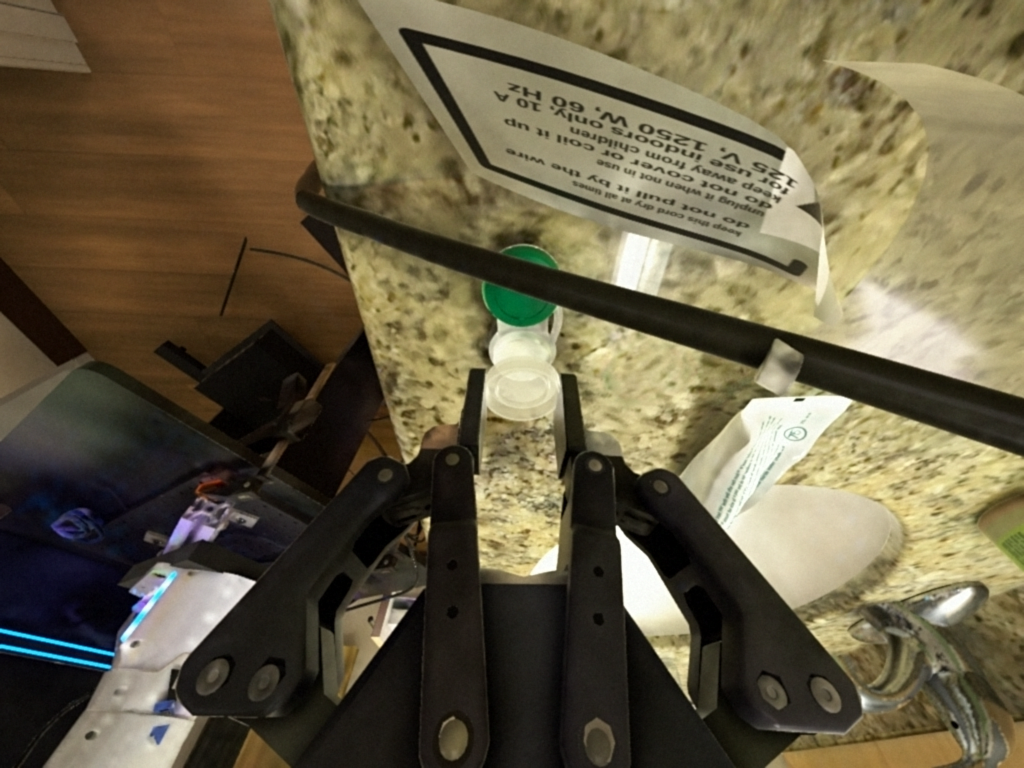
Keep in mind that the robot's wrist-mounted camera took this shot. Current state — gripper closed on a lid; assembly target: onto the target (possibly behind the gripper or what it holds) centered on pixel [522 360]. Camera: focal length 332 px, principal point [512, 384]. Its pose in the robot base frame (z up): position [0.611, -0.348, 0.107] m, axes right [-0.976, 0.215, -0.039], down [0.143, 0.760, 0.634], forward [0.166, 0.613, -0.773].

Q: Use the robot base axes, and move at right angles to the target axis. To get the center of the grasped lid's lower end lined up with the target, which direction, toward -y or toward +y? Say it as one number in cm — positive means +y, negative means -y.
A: 0.15
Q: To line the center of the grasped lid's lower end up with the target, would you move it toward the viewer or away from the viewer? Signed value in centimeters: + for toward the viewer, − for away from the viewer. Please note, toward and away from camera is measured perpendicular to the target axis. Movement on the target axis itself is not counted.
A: -0.17
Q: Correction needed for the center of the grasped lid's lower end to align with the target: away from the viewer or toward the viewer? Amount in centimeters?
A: away, 0.17 cm
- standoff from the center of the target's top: 1.93 cm
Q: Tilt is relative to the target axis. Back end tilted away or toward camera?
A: away
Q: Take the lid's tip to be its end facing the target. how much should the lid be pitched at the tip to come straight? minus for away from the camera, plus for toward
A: -6°
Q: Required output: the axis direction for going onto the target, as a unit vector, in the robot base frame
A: [0.00, 0.00, -1.00]
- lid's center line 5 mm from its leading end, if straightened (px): [522, 391]
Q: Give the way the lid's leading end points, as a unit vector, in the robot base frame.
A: [-0.03, -0.11, -0.99]
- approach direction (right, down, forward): [0.04, -0.63, 0.77]
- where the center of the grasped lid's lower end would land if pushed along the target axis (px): [522, 357]
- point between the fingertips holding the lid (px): [521, 385]
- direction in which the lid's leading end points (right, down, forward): [0.04, -0.72, 0.70]
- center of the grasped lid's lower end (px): [522, 383]
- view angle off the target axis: 35 deg
